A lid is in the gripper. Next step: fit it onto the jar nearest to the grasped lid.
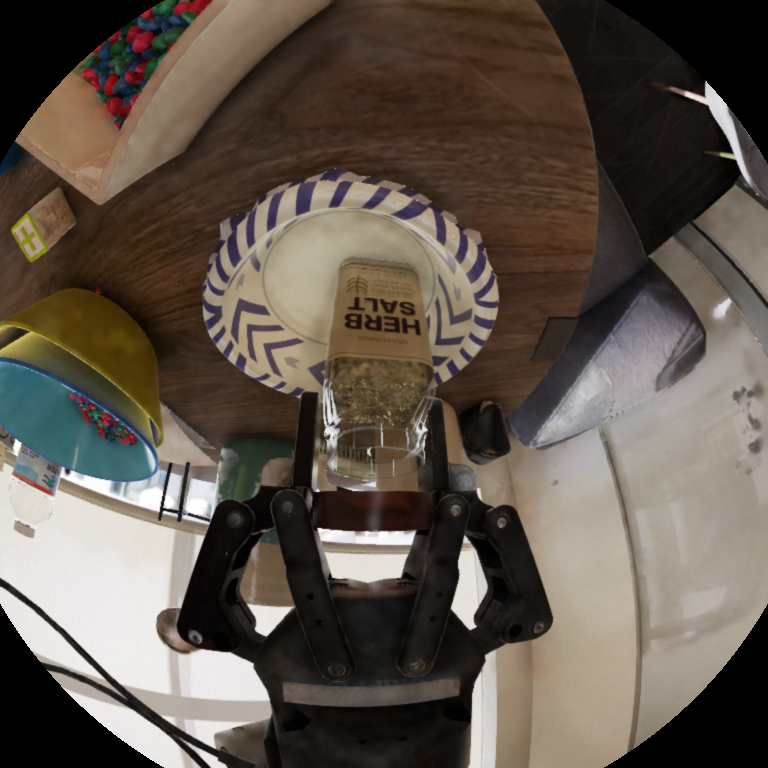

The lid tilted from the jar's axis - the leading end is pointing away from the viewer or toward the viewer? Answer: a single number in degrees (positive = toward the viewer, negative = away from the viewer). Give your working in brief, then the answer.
If it were straight, the lid would be seen about 76° from end-on
It's seen about 87° from end-on
Its rear end leans 87 - 76 = 11° away from the viewer, so its leading end points toward the viewer
=> 11
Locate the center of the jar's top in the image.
(376, 465)
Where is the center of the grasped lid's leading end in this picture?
(372, 494)
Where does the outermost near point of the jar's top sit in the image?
(376, 445)
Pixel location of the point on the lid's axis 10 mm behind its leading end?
(372, 522)
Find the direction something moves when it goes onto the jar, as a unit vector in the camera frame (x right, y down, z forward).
[-0.03, -0.82, 0.57]
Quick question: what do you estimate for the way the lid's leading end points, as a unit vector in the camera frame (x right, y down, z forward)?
[0.00, -0.91, 0.41]
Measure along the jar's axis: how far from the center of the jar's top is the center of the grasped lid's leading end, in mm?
11.8 mm
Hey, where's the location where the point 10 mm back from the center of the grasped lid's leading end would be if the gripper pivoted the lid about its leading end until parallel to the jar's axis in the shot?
(372, 521)
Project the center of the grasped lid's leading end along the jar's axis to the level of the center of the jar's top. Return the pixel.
(371, 464)
